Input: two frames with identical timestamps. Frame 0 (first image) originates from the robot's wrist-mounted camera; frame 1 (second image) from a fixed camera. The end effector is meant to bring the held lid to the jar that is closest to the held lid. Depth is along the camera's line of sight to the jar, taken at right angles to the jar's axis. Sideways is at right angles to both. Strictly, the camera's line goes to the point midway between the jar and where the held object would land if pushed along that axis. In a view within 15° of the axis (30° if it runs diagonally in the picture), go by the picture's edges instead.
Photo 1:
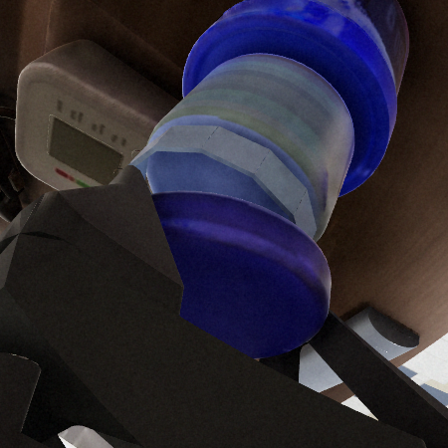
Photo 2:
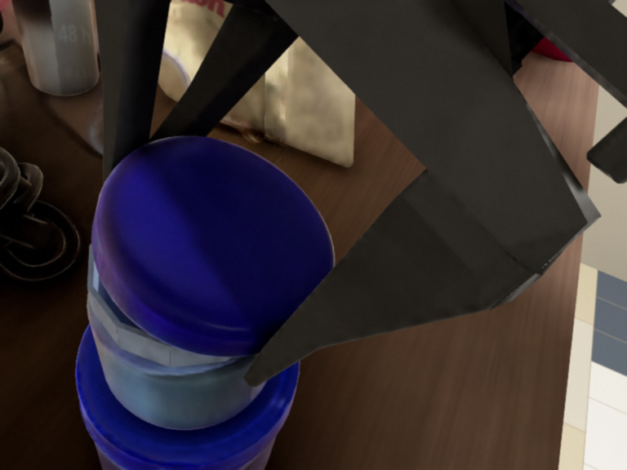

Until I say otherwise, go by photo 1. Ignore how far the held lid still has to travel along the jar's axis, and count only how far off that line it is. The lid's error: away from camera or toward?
Away from the camera.
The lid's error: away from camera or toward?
Away from the camera.
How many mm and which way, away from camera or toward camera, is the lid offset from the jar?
1 mm away from the camera.
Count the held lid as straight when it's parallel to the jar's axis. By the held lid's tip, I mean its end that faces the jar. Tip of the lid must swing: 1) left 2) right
2
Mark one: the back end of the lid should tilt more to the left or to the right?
left
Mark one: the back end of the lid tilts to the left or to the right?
right
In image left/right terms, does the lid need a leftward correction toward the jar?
Yes
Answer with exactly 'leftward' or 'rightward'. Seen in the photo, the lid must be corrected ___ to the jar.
leftward
